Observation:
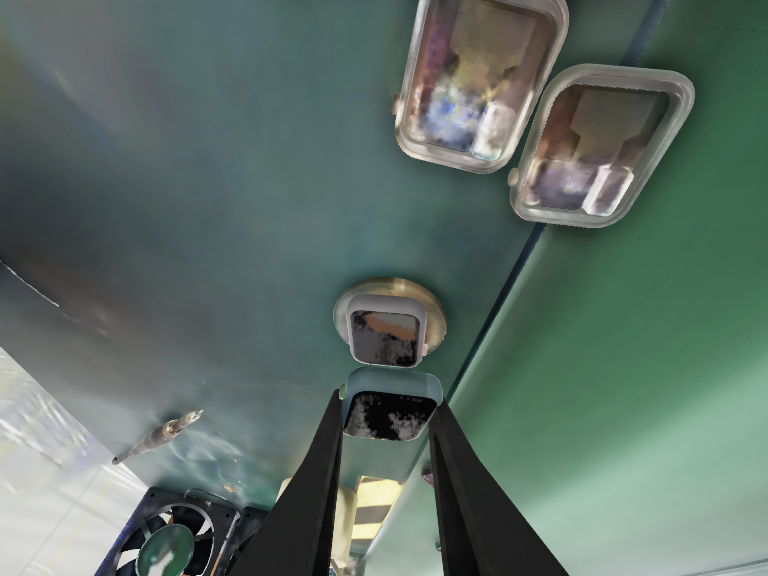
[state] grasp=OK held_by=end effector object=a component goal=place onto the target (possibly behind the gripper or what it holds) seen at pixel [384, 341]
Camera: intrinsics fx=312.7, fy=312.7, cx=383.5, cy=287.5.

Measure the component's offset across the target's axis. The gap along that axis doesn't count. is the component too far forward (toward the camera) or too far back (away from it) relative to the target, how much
too far back, 3.2 mm
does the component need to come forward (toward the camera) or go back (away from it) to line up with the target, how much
forward, 3.2 mm
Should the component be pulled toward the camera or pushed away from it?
pulled
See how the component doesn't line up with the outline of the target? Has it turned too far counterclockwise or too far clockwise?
clockwise
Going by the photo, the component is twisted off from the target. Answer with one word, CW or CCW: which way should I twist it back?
CCW
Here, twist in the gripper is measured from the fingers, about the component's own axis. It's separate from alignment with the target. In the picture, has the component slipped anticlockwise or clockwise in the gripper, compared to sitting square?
clockwise
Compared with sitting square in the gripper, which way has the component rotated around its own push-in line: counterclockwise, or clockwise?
It has rotated clockwise, by 10 degrees.
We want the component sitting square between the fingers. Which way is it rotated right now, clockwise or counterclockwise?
Right now it's rotated clockwise, by 10°.
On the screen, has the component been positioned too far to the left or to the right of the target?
It has been positioned too far to the right.
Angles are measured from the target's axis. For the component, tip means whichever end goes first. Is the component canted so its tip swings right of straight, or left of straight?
Left
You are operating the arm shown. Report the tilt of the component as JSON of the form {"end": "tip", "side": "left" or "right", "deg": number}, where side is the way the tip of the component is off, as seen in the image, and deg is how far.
{"end": "tip", "side": "left", "deg": 8}
